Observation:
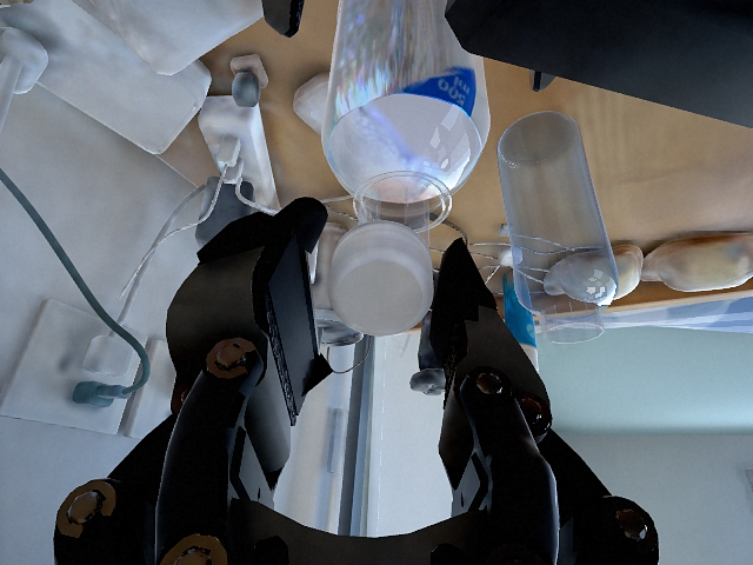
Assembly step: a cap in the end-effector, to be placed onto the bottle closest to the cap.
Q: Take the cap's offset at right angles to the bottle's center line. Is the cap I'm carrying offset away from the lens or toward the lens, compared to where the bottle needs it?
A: It's offset toward the lens.
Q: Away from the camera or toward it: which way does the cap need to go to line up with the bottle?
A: away
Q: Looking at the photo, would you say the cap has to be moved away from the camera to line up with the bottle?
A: Yes
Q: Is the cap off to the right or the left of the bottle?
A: It's off to the left.
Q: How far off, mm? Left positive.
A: 3 mm
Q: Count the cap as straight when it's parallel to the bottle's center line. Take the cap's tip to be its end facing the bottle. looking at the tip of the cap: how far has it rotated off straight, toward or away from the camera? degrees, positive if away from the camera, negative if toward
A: +29°
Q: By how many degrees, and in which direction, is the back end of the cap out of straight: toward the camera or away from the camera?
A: 29°, toward the camera
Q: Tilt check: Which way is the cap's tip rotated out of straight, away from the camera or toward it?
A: The tip is rotated 29° away from the camera.
